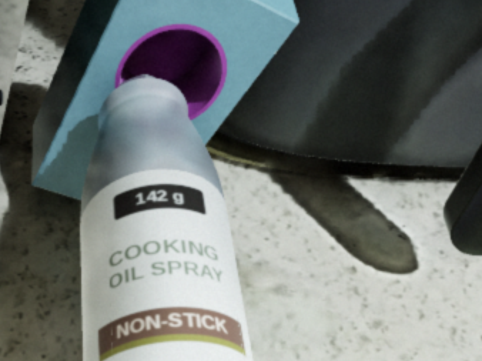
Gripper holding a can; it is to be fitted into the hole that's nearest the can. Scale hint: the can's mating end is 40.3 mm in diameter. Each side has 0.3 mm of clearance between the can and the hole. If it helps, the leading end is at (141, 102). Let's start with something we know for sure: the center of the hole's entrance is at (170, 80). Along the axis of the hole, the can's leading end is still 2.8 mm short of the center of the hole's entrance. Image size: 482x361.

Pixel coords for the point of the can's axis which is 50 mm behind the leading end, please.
(149, 191)
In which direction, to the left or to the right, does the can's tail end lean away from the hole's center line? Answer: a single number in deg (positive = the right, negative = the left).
0
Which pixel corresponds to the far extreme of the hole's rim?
(174, 122)
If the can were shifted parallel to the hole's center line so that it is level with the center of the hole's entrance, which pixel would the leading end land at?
(140, 97)
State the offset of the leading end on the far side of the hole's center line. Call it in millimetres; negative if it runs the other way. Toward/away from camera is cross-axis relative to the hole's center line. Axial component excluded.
4.7
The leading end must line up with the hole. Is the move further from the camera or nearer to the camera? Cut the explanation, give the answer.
Nearer
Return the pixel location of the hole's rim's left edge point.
(120, 91)
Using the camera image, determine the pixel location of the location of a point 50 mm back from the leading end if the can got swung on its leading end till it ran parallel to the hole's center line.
(150, 191)
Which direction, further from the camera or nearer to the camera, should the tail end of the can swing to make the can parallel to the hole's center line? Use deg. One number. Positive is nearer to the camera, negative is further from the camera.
0
